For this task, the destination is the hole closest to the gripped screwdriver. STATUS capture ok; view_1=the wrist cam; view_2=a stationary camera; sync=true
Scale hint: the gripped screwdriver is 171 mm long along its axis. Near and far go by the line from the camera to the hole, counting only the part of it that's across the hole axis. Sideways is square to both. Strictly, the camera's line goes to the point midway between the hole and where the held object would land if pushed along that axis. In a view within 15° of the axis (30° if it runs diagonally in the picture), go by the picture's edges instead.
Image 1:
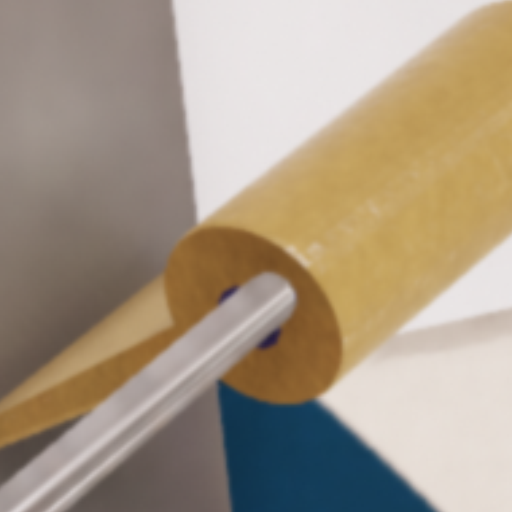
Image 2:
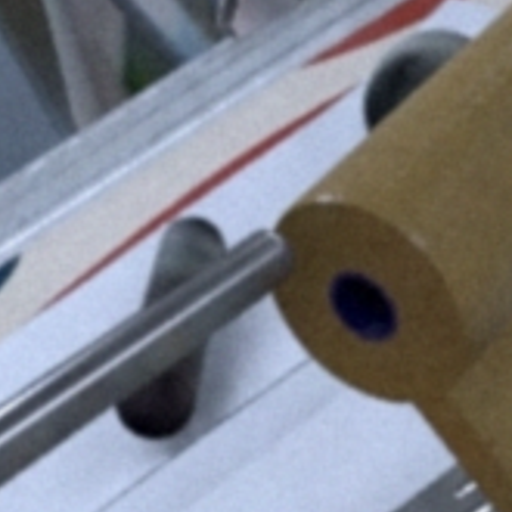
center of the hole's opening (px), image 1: (249, 317)
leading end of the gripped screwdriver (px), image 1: (277, 291)
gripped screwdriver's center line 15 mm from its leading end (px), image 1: (164, 387)
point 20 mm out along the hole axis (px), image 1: (89, 448)
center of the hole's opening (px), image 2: (363, 307)
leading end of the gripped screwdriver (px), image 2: (277, 251)
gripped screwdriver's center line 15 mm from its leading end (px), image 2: (139, 348)
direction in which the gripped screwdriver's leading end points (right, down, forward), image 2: [0.59, -0.58, 0.57]
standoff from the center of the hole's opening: 2 mm
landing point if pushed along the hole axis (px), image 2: (293, 236)
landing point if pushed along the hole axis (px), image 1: (294, 277)
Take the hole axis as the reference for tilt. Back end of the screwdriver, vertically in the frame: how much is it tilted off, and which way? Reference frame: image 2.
6.1°, up
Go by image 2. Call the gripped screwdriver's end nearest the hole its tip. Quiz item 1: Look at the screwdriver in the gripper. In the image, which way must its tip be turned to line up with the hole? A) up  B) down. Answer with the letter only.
A
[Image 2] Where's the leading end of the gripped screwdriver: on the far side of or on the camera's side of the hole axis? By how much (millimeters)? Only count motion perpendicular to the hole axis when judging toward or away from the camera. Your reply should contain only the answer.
0 mm
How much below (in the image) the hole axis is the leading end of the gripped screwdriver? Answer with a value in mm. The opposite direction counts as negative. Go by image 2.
-7
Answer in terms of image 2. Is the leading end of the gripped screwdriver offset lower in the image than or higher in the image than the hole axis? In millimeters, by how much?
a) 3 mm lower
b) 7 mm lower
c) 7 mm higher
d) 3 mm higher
c
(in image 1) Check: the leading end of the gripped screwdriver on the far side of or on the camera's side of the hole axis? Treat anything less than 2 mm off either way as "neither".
camera's side
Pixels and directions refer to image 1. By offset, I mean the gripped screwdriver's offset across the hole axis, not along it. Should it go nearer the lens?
No
